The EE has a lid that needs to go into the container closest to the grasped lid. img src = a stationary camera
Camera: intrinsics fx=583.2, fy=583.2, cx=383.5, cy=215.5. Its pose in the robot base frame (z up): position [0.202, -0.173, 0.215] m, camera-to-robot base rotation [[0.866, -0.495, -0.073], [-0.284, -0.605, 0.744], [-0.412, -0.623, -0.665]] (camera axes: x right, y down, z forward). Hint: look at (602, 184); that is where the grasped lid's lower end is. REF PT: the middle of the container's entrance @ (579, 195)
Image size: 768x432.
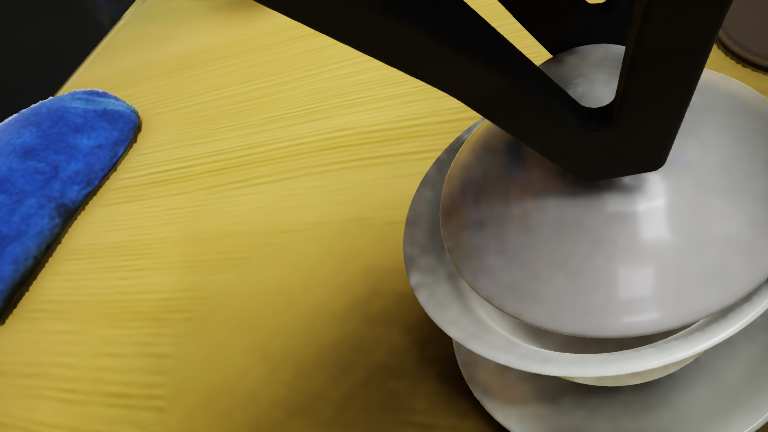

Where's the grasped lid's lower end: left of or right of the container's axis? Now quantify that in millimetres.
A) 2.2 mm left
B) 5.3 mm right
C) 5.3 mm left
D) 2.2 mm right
B

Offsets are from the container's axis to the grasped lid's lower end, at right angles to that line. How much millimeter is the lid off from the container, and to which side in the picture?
5.3 mm to the right

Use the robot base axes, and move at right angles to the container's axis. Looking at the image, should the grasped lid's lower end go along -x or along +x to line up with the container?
-x

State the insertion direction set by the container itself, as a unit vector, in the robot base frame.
[0.00, 0.00, -1.00]
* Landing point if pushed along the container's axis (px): (604, 193)

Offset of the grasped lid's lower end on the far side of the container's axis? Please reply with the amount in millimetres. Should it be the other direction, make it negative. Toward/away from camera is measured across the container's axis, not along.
-1.1
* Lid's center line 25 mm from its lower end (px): (585, 102)

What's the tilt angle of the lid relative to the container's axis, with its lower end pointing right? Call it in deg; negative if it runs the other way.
-1.1

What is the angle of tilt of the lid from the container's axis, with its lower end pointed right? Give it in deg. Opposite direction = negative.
-1.1
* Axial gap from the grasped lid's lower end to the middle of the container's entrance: 3.1 mm

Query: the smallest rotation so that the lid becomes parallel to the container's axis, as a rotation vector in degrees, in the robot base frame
[-4, 0, 0]

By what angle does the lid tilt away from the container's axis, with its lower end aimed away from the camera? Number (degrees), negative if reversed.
3.4

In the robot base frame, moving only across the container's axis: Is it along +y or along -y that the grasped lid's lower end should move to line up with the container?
+y
